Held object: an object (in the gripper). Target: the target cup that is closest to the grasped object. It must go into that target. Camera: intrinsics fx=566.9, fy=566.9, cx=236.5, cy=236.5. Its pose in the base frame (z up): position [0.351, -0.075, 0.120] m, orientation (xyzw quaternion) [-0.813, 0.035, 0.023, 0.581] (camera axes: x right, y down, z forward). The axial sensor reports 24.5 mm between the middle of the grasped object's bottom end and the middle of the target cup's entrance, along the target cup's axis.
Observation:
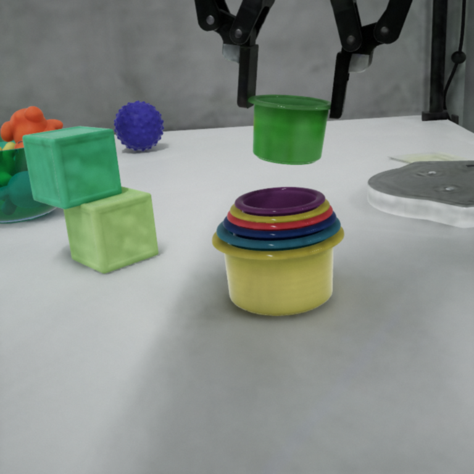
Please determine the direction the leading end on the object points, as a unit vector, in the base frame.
[-0.14, 0.04, -0.99]
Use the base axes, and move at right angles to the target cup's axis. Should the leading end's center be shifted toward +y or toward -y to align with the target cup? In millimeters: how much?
Unclear from this view: probably between 12.0 mm -y and 1.0 mm -y. A closer look or another angle would help.
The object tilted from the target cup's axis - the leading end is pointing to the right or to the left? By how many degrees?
Left, 8°
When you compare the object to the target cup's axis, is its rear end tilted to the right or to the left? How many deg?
Right, 8°
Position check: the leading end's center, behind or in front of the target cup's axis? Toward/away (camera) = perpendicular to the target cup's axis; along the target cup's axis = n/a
Behind
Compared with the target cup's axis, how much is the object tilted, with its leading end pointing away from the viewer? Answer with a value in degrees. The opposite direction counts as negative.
2
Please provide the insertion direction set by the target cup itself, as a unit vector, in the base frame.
[0.00, 0.00, -1.00]
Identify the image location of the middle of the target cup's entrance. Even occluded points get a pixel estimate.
[279, 197]
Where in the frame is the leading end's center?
[286, 157]
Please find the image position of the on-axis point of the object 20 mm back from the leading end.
[289, 126]
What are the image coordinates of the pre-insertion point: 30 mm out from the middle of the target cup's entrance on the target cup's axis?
[276, 151]
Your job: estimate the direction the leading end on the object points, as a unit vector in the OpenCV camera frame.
[-0.06, 0.93, 0.36]
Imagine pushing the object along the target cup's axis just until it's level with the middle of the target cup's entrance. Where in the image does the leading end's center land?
[288, 193]
